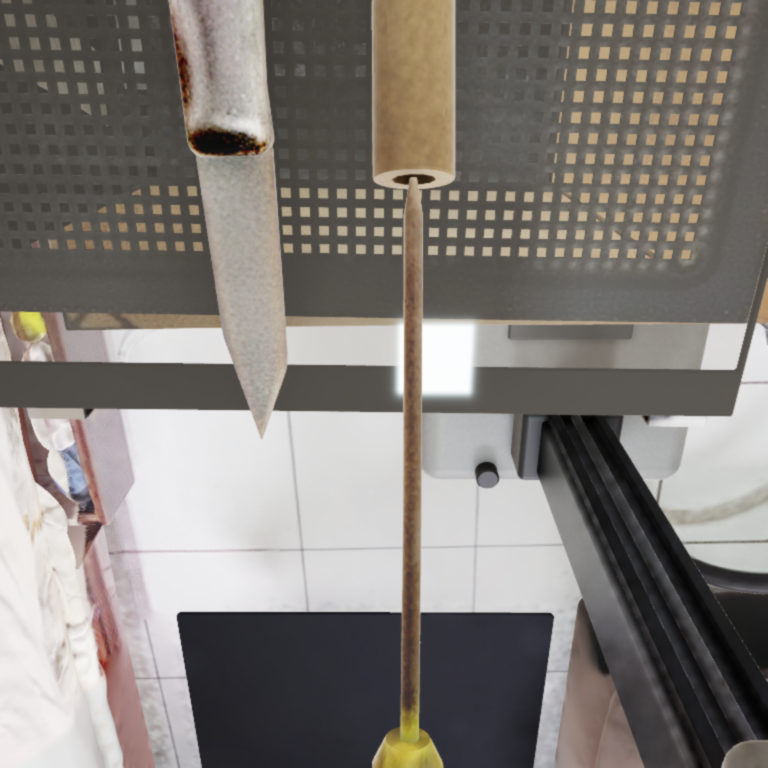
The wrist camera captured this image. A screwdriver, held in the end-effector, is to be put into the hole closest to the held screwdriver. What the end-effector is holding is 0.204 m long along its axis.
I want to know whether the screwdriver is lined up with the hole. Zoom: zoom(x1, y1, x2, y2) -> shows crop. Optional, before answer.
zoom(330, 130, 490, 290)
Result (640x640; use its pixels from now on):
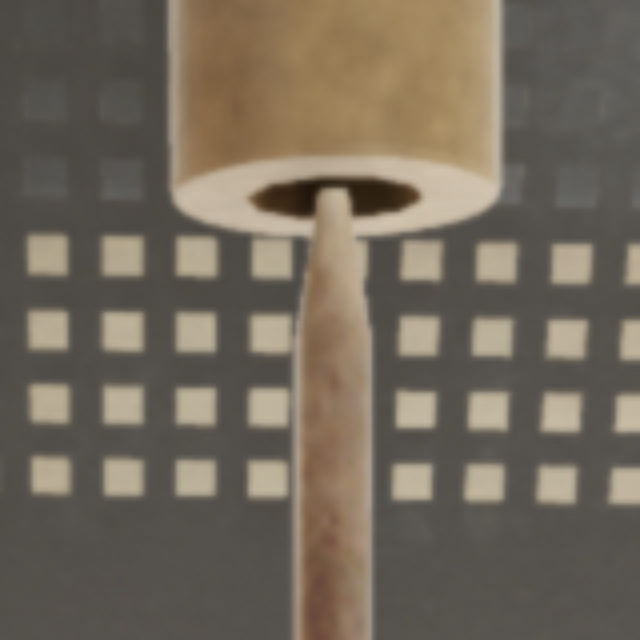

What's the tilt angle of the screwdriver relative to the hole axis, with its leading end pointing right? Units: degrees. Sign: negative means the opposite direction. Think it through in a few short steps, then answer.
Leading end at [333, 191]
10 mm back along its center line: [332, 375]
If it were straight, that would be at [334, 375]
The difference has a component of 2.1 px left
At about 18.16 px/mm, that's 2.1 / 18.16 = 0.1 mm
Its tail end leans asin(0.1 / 10) = 1° that way, so its leading end points right
Answer: 1

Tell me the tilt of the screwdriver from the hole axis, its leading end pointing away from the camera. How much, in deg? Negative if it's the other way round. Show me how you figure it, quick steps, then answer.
Leading end at [333, 191]
10 mm back along its center line: [332, 375]
If it were straight, that would be at [334, 375]
The difference has a component of 0.3 px toward the camera
At about 3.39 px/mm, that's 0.3 / 3.39 = 0.1 mm
Its tail end leans asin(0.1 / 10) = 1° that way, so its leading end points away from the camera
Answer: 1

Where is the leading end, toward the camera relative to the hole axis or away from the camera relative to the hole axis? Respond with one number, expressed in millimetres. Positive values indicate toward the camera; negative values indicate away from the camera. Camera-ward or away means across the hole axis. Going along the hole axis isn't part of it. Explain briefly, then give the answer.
Leading end at [333, 191], hole at [335, 198]
Gap along the axis ≈ 1.7 mm
Pushed straight in, it lands at [333, 161]
Its miss has a component of 37.6 px toward the camera
Scale that way ≈ 4.57 px/mm
Offset = 37.6 / 4.57 = 8.2 mm
Answer: 8.2

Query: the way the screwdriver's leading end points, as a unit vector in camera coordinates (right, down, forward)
[0.01, -1.00, -0.04]
